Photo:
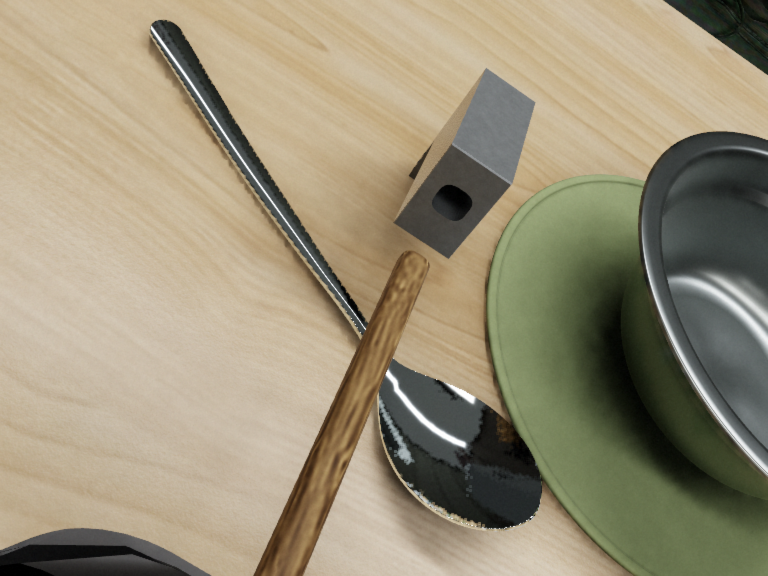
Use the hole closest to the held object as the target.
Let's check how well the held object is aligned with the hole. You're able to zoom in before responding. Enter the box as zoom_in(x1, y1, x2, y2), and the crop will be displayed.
zoom_in(310, 110, 540, 340)
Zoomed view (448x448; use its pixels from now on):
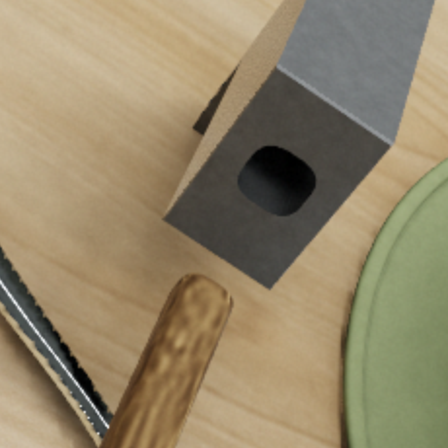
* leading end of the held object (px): [201, 299]
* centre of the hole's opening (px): [276, 181]
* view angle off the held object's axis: 37 degrees
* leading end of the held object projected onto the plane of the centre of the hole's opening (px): [246, 192]
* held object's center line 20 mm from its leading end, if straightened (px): [158, 400]
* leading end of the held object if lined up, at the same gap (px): [234, 288]
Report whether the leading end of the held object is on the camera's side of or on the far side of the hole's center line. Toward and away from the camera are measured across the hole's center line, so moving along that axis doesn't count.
far side
